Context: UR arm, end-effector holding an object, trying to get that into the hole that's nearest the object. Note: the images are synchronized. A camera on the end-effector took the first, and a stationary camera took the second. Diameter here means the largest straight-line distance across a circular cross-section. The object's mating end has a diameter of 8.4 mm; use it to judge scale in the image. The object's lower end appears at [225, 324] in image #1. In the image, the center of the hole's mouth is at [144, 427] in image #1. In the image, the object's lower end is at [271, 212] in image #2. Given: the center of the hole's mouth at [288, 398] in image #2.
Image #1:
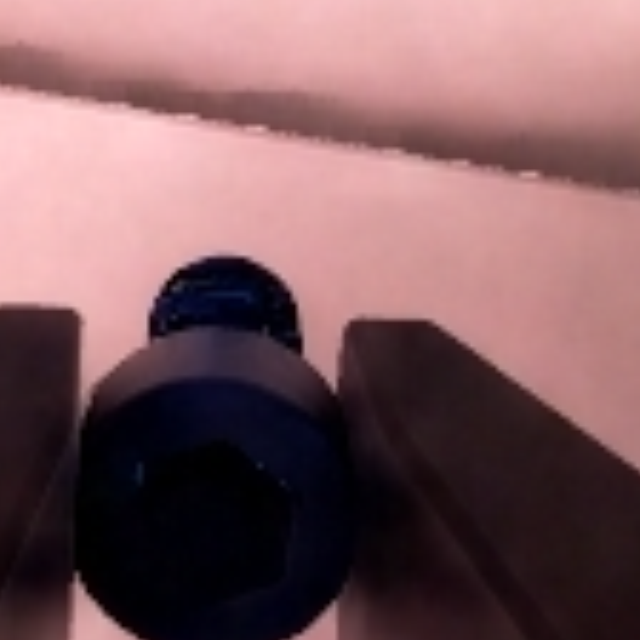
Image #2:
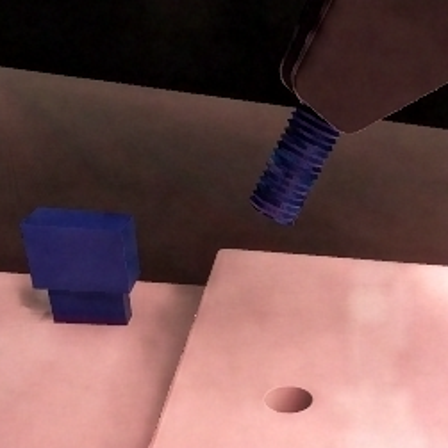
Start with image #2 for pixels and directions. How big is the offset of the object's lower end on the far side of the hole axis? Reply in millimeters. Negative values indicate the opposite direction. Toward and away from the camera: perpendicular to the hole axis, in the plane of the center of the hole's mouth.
5.4
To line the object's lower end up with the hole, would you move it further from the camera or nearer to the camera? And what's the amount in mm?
nearer, 5.4 mm
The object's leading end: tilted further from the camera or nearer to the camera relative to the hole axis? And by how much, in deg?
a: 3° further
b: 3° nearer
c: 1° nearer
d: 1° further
b
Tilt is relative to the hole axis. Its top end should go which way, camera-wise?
Toward the camera.
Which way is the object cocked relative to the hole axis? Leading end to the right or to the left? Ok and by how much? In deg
left, 23°
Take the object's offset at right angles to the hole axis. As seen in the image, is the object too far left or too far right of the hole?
Too far left
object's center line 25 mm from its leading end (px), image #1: [215, 488]
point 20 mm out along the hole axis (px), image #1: [130, 400]
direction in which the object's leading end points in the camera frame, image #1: [0.08, -0.14, 0.99]
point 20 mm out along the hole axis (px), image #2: [291, 307]
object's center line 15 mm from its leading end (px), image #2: [310, 131]
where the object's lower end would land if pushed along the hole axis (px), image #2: [270, 383]
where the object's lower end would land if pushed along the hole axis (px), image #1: [229, 387]
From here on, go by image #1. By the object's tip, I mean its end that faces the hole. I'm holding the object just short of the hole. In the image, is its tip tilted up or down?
Up
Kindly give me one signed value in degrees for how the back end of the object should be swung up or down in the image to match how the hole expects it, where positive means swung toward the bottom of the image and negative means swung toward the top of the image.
-24°
